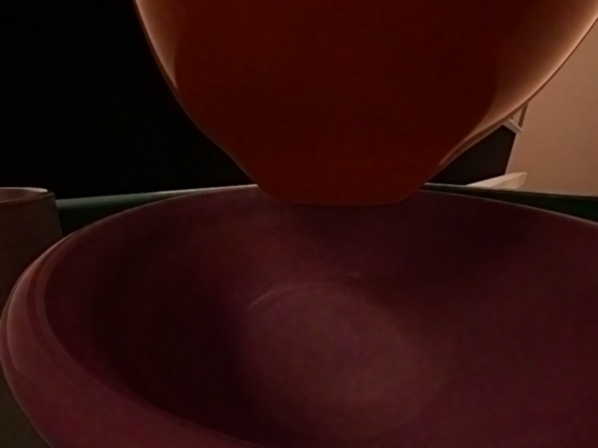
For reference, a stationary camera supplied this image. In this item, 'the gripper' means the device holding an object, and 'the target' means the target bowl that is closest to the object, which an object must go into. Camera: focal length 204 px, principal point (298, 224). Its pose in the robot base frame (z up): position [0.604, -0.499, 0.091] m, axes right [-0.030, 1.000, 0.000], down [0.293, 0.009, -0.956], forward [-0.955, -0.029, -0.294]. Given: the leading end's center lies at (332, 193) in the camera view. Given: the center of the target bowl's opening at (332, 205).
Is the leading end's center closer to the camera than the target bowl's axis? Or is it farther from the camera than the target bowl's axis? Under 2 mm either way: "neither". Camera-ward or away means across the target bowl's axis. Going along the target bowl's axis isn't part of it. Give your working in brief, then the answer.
Leading end at (332, 193), target bowl at (332, 205)
Gap along the axis ≈ 2.2 mm
Pushed straight in, it lands at (332, 197)
Its miss has a component of 7.3 px farther from the camera
Scale that way ≈ 0.41 px/mm
Offset = 7.3 / 0.41 = 17.8 mm
Final answer: Farther

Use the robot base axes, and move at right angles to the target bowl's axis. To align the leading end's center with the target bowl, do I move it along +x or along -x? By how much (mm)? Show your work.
Move right ≈ 0.4 mm, along [0.13, 0.99, 0.00]
Move farther from the camera ≈ -17.6 mm, along [-0.99, 0.13, 0.00]
x: 0.4 × 0.13 + -17.6 × -0.99 = 17.5 mm
Final answer: +x, 17.5 mm

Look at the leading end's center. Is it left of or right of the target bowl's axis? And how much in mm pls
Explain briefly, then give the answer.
Leading end at (332, 193), target bowl at (332, 205)
Gap along the axis ≈ 2.2 mm
Pushed straight in, it lands at (332, 197)
Its miss has a component of 0.9 px left
Scale that way ≈ 2.27 px/mm
Offset = 0.9 / 2.27 = 0.4 mm
Final answer: Left, 0.4 mm

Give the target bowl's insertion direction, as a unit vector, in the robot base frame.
[0.00, 0.00, -1.00]

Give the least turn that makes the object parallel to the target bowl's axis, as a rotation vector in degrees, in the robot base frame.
[0, 1, 0]

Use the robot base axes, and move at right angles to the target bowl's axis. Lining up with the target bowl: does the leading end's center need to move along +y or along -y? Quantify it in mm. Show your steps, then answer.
Move right ≈ 0.4 mm, along [0.13, 0.99, 0.00]
Move farther from the camera ≈ -17.6 mm, along [-0.99, 0.13, 0.00]
y: 0.4 × 0.99 + -17.6 × 0.13 = -1.9 mm
Final answer: -y, 1.9 mm

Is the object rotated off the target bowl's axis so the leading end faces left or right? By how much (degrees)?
0°
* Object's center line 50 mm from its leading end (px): (337, 72)
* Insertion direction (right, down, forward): [0.00, 0.96, 0.29]
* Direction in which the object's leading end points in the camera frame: [0.00, 0.96, 0.28]
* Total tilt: 1°
